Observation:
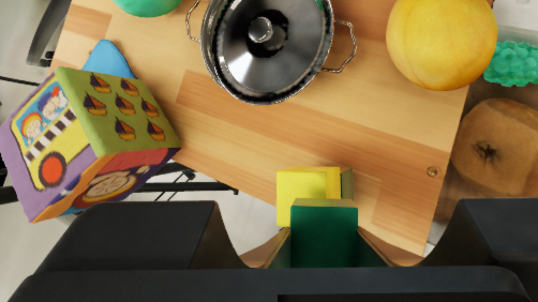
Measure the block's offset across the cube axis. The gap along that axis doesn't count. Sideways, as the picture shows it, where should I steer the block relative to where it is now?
Further left
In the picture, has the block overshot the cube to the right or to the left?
It has overshot to the right.
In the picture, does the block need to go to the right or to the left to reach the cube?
It needs to go to the left.
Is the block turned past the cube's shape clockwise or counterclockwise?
clockwise
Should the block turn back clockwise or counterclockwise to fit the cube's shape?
counterclockwise
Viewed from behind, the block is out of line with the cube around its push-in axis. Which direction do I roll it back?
Counterclockwise
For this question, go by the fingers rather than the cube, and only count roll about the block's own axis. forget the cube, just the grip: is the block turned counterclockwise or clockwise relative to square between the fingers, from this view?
clockwise
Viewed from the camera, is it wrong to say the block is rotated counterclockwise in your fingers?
Yes
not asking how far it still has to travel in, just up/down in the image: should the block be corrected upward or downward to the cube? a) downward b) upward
b
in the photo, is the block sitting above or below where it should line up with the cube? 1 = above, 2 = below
2
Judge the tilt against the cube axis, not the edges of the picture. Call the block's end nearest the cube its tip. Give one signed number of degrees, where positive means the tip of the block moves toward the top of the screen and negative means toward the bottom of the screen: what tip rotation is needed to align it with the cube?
5
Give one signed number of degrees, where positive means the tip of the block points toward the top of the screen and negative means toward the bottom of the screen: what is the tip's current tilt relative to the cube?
-5
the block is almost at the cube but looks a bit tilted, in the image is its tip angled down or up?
its tip is angled down.
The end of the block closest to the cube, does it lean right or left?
It leans left.
